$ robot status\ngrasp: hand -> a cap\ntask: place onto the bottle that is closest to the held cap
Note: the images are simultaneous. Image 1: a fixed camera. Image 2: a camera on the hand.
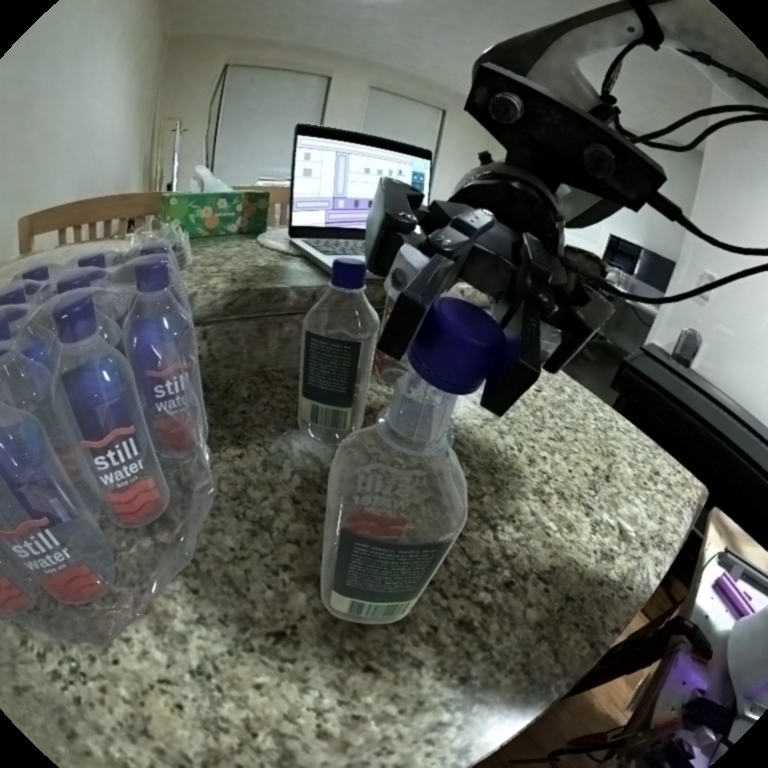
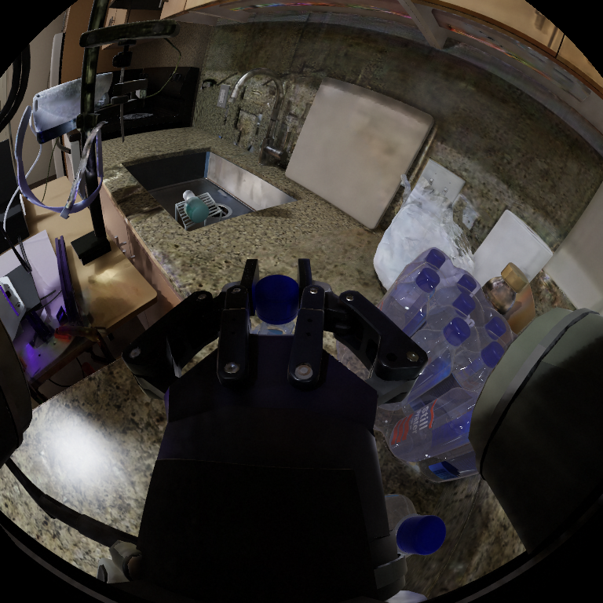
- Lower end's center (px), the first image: x=444, y=364
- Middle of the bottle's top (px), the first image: x=427, y=387
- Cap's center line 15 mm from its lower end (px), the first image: x=464, y=331
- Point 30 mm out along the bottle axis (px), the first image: x=447, y=313
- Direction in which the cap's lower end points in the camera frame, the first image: [-0.33, 0.68, 0.65]
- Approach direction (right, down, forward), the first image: [-0.17, 0.83, 0.53]
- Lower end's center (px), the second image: x=277, y=309
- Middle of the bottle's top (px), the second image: x=279, y=323
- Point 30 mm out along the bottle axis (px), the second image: x=289, y=295
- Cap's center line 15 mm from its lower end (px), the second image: x=277, y=292
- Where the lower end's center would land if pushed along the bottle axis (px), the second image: x=273, y=320
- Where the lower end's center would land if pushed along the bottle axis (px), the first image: x=436, y=393

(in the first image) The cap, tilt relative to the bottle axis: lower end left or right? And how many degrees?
12° left

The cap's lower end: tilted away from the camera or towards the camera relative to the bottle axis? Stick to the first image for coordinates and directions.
Away

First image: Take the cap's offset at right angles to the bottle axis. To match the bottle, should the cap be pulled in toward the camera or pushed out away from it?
Pushed out
